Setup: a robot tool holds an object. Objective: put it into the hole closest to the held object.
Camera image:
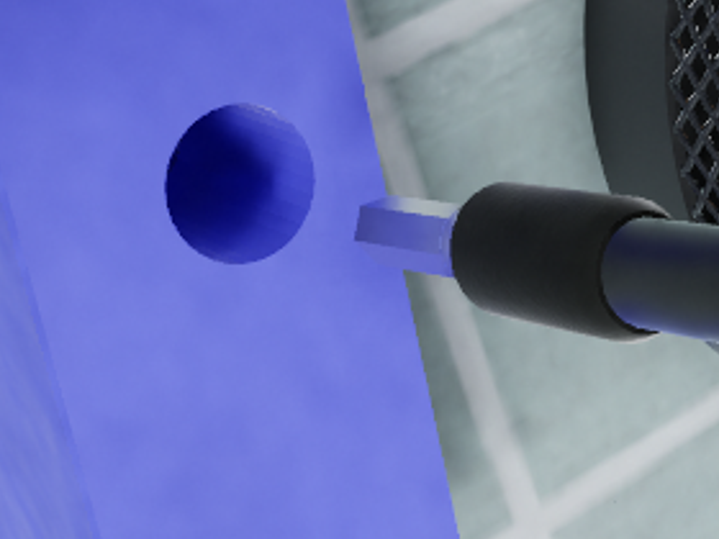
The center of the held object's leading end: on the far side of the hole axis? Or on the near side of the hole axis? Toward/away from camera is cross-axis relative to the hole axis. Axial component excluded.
Far side

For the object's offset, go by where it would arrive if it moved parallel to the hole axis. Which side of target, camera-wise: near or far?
Far.

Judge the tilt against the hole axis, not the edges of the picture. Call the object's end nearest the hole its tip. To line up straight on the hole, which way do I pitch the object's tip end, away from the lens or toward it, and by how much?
Toward the lens, 5°

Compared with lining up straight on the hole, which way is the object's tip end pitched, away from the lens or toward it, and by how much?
Away from the lens, 5°

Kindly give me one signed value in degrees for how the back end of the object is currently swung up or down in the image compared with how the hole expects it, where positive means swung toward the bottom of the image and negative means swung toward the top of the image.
-6°

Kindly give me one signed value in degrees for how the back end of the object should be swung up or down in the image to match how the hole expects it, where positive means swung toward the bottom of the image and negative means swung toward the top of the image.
+6°

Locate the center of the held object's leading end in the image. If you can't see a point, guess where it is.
(378, 229)

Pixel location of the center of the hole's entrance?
(241, 184)

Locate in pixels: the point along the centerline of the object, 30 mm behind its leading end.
(634, 264)

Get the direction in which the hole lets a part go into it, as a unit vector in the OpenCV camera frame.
[-0.66, -0.17, 0.73]

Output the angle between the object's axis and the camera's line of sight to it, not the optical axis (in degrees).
27°

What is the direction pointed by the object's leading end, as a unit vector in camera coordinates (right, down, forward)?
[-0.64, -0.05, 0.77]

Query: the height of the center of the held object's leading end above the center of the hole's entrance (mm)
9 mm

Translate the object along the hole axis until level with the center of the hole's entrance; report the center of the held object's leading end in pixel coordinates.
(309, 202)

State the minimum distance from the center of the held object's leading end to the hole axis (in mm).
5 mm
